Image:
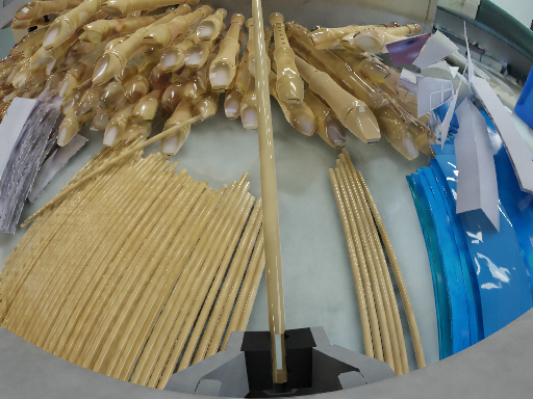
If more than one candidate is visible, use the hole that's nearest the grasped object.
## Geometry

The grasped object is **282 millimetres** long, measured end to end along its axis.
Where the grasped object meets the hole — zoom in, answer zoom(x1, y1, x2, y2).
zoom(240, 279, 360, 399)
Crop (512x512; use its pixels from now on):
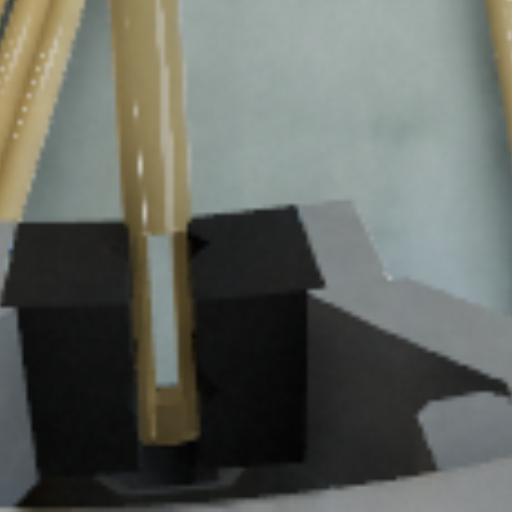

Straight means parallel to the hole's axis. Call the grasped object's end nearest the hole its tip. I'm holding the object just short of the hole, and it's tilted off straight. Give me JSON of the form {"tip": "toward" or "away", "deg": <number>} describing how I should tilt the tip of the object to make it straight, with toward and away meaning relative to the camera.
{"tip": "away", "deg": 4}

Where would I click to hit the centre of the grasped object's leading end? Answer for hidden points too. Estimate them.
(170, 435)

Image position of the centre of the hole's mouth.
(165, 457)

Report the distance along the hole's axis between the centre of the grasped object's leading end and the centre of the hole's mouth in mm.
4 mm

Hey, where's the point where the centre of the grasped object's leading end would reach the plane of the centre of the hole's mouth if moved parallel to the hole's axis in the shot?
(168, 468)
